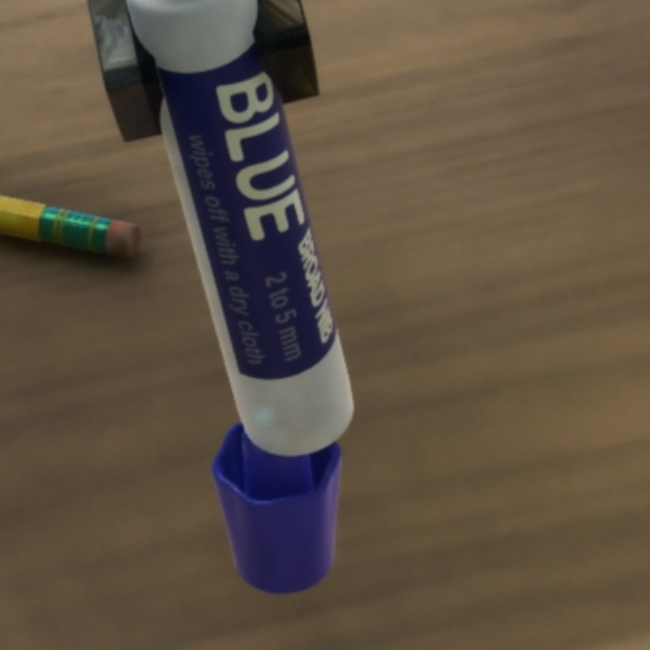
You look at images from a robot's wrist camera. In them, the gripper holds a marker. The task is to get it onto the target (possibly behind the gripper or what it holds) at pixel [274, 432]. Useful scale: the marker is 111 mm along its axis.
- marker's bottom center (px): (298, 414)
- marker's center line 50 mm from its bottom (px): (238, 182)
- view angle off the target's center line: 43°
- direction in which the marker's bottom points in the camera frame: [0.18, 0.68, 0.71]
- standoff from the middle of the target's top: 2.2 mm
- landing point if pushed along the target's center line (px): (299, 424)
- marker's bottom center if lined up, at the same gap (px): (273, 422)
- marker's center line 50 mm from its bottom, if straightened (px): (281, 173)

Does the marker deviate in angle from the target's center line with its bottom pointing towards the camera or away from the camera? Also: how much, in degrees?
away, 1°

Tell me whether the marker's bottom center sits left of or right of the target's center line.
right

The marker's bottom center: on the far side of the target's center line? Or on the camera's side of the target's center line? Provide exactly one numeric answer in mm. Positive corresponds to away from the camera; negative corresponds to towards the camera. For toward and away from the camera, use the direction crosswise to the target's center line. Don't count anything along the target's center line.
1.3
